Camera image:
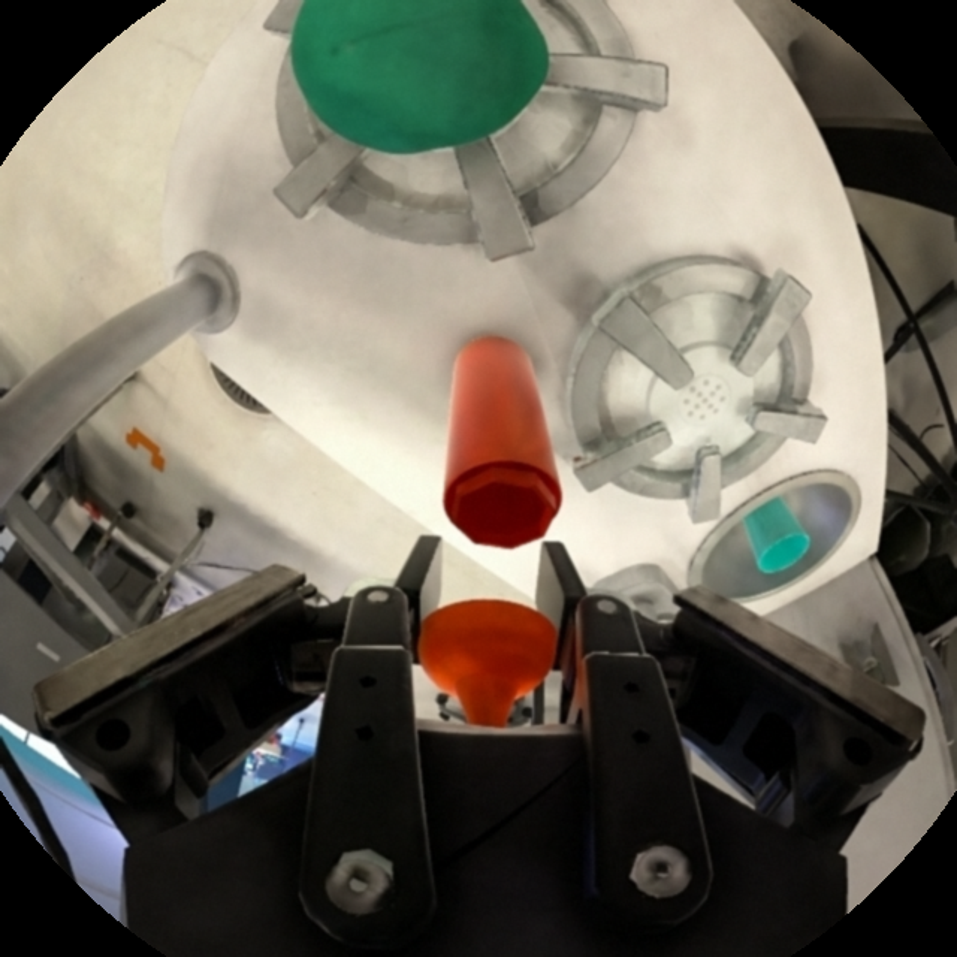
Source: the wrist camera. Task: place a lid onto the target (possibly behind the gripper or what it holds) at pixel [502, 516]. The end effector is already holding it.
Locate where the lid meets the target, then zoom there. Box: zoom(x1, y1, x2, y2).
zoom(270, 380, 700, 810)
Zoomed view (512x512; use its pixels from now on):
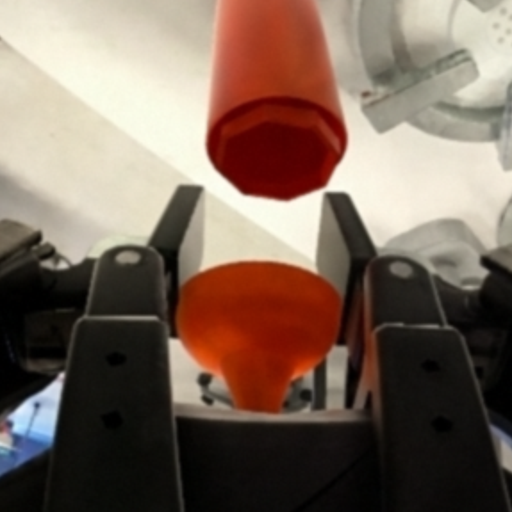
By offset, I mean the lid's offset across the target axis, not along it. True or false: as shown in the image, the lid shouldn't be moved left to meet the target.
True
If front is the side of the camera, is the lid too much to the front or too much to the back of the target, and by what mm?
Too much to the back, 12 mm.
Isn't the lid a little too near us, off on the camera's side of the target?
No
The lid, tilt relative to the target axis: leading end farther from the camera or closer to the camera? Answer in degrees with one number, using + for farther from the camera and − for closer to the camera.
13
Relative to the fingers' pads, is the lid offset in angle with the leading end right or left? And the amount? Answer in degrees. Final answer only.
right, 1°
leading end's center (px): (258, 314)
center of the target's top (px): (276, 163)
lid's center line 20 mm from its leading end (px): (253, 398)
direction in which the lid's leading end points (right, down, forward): [0.05, -0.49, 0.87]
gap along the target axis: 33 mm
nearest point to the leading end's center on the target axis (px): (271, 291)
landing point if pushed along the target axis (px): (265, 193)
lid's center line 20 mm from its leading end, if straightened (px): (252, 405)
